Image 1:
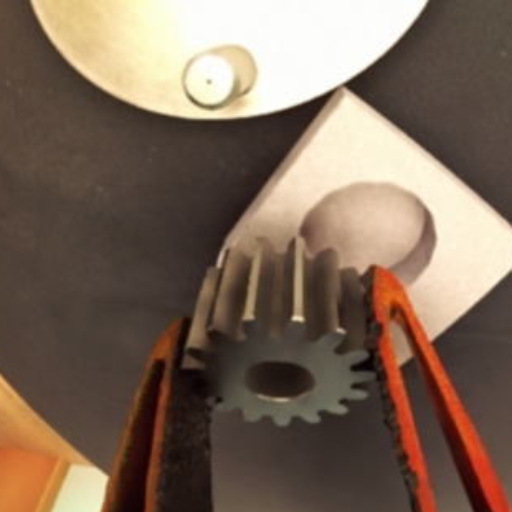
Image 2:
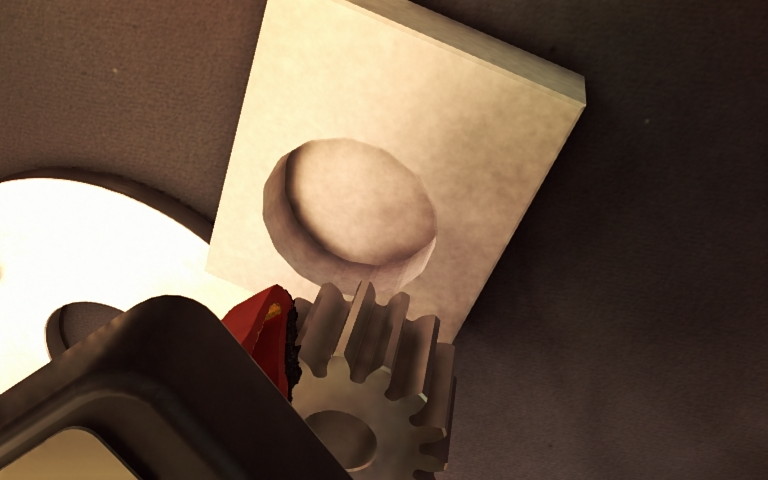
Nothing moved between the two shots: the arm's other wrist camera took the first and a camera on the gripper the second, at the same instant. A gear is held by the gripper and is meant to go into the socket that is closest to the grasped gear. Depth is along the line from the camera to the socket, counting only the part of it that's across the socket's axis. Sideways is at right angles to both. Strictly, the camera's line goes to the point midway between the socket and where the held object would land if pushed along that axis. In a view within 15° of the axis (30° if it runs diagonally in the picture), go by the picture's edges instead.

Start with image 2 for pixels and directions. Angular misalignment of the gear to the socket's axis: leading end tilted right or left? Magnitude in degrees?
2 degrees left

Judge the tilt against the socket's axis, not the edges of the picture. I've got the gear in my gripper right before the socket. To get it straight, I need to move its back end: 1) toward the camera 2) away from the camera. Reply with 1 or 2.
2

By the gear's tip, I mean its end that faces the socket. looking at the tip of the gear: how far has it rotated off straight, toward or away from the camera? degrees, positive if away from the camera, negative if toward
+4°

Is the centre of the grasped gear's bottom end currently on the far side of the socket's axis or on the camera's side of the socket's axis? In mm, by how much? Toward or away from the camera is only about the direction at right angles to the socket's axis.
17.0 mm to the far side
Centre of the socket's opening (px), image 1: (367, 246)
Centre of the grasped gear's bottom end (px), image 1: (283, 300)
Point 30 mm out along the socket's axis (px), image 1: (380, 313)
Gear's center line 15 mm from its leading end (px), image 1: (280, 345)
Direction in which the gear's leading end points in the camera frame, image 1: [0.01, -0.49, 0.87]
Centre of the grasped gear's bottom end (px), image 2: (363, 359)
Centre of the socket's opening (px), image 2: (346, 222)
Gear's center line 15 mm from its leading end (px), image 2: (349, 404)
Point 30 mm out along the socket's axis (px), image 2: (305, 293)
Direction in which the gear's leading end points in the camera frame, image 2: [0.17, -0.46, 0.87]
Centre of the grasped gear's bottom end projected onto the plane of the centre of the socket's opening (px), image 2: (386, 302)
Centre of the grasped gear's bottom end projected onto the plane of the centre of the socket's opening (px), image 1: (288, 254)

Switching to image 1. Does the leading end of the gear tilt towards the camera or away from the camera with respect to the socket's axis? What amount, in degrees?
4 degrees towards

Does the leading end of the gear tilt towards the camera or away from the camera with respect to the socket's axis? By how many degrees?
4 degrees towards
